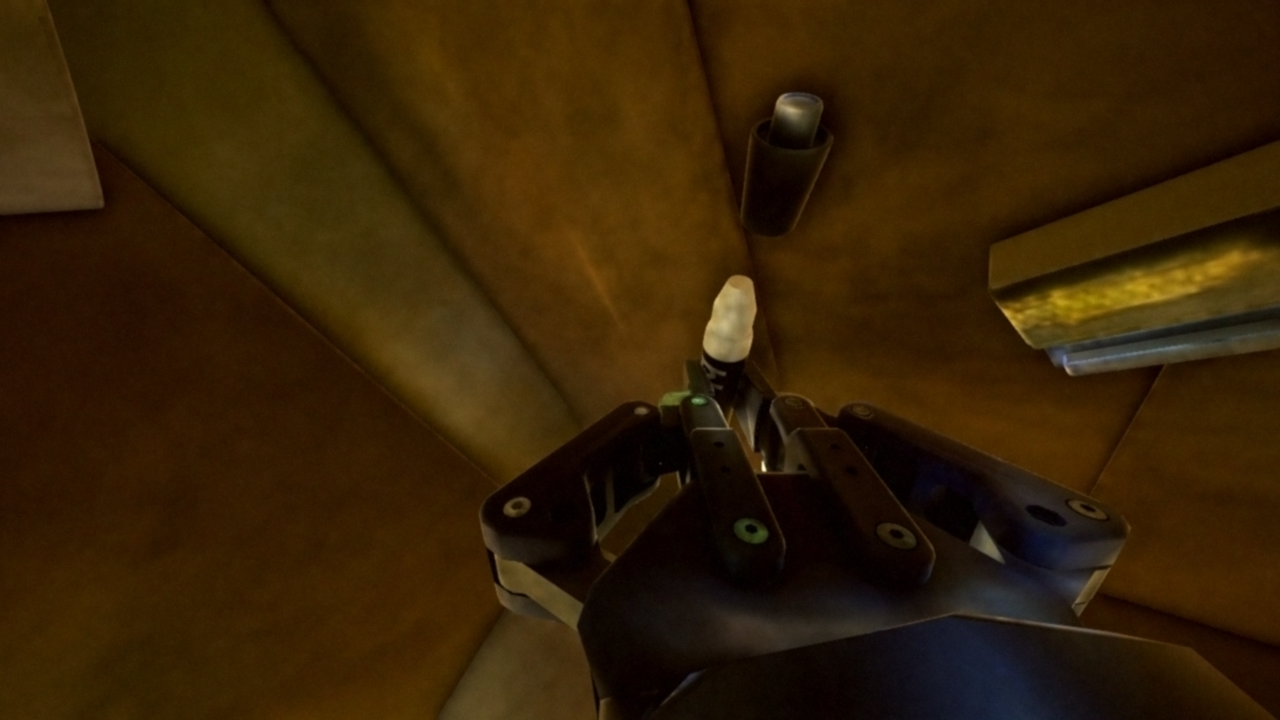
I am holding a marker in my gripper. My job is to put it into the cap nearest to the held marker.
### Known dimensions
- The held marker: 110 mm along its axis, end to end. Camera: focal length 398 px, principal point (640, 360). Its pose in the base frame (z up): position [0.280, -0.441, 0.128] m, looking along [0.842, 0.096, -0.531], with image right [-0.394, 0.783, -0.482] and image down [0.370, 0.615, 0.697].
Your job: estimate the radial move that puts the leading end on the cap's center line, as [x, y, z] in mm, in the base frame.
[-1.2, 2.2, -3.6]
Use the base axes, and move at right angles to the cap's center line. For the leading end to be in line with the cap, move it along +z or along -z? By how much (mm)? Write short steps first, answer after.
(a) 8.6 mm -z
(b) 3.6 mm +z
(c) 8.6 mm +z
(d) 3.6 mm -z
Move right ≈ 3.1 mm, along [-0.45, 0.88, -0.17]
Move to the far side ≈ 3.1 mm, along [0.07, -0.16, -0.98]
z: 3.1 × -0.17 + 3.1 × -0.98 = -3.6 mm
So: d
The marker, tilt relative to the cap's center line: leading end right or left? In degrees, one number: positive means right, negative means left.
-1
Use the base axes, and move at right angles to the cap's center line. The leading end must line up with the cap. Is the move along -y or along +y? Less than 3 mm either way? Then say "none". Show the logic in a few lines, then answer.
Move right ≈ 3.1 mm, along [-0.45, 0.88, -0.17]
Move to the far side ≈ 3.1 mm, along [0.07, -0.16, -0.98]
y: 3.1 × 0.88 + 3.1 × -0.16 = 2.2 mm
So: none
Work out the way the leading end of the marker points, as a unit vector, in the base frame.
[-0.87, -0.49, -0.10]
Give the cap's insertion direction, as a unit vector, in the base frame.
[-0.89, -0.46, 0.01]
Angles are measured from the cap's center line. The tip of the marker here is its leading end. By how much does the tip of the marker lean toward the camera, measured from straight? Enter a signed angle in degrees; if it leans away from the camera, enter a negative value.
-6°
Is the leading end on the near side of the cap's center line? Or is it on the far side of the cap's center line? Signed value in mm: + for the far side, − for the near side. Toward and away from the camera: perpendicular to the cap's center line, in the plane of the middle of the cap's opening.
-3.1
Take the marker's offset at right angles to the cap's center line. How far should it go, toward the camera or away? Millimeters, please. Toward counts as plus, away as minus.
-3.1 mm
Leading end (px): (740, 282)
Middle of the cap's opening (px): (767, 220)
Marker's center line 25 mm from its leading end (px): (727, 338)
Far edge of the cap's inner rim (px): (771, 206)
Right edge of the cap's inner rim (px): (794, 224)
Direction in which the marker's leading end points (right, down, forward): [0.01, -0.69, -0.72]
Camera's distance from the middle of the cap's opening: 12.5 cm
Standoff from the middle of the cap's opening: 21.4 mm
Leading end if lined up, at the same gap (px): (751, 278)
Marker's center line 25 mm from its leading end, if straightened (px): (727, 333)
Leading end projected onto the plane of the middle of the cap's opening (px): (755, 224)
